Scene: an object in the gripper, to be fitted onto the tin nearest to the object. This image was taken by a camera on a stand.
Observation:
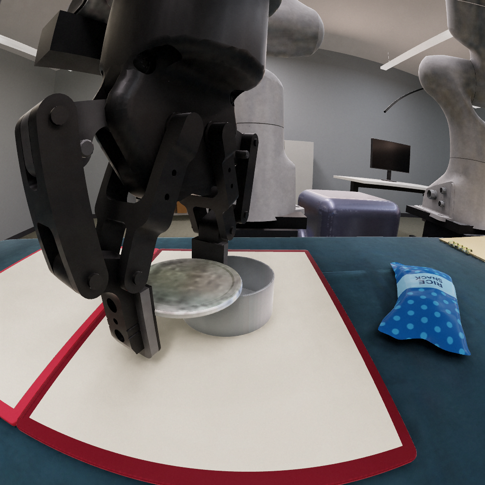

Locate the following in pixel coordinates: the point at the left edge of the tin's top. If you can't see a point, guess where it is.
(176, 275)
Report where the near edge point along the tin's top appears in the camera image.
(231, 297)
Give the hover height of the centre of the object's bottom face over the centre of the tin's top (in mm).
2.7
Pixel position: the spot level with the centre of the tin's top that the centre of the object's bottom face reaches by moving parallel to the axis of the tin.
(185, 289)
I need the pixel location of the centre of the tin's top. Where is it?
(225, 272)
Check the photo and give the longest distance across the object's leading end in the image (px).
113
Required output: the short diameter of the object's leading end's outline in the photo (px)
56
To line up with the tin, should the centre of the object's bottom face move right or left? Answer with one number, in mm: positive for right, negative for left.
22.7
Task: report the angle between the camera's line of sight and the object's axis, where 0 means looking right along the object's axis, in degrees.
62
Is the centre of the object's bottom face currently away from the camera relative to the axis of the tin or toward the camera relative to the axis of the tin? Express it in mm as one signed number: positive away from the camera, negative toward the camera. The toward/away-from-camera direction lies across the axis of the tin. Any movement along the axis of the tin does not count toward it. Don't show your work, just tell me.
-18.2
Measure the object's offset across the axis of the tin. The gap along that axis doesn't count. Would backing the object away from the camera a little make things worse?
No
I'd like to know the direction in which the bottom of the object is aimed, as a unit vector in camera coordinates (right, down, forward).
[-0.03, 0.95, 0.32]
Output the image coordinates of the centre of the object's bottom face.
(185, 285)
